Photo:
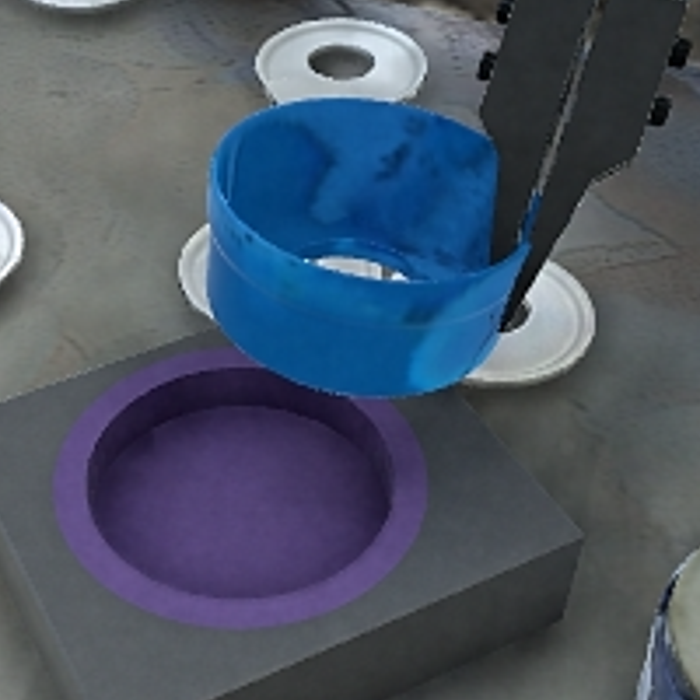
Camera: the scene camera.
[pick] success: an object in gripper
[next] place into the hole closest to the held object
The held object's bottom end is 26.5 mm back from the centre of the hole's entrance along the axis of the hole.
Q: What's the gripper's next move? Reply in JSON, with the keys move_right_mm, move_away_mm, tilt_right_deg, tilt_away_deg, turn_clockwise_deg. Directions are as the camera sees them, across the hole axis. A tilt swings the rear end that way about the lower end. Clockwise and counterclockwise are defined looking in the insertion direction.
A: {"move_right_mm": -21.0, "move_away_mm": -20.4, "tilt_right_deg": -6, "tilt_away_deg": -4, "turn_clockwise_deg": 0}
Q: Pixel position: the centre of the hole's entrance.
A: (240, 474)
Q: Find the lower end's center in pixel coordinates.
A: (351, 306)
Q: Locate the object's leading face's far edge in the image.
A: (348, 224)
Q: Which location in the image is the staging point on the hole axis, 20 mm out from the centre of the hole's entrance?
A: (238, 403)
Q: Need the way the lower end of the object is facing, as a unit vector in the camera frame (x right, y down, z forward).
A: [-0.09, 0.72, 0.69]
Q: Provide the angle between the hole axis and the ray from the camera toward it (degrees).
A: 42°
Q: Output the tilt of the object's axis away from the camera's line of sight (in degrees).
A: 53°
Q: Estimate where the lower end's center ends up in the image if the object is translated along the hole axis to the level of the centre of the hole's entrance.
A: (345, 403)
